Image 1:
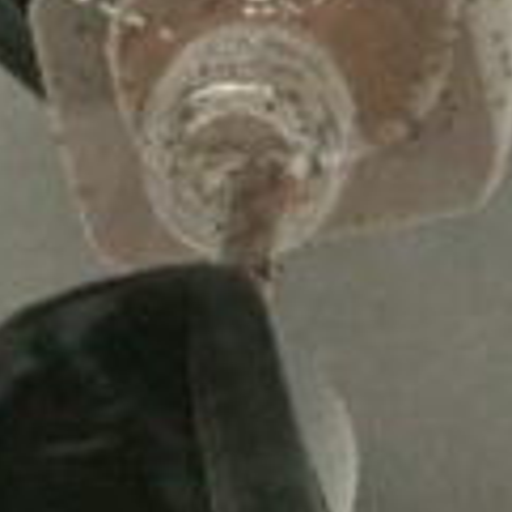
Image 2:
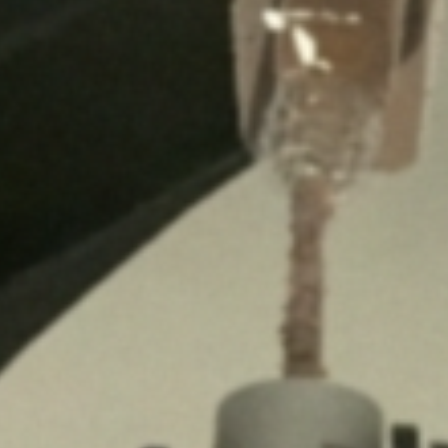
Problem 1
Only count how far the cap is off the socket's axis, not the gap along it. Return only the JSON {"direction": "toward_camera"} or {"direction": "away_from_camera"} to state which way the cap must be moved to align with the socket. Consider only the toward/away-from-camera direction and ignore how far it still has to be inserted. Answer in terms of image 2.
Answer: {"direction": "away_from_camera"}
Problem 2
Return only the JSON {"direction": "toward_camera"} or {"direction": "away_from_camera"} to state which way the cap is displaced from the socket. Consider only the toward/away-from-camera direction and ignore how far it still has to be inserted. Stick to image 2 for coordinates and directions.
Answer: {"direction": "toward_camera"}
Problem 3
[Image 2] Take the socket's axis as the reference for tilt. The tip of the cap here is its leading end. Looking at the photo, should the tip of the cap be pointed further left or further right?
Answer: It should be pointed further right.
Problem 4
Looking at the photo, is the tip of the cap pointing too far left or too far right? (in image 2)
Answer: It's pointing too far left.
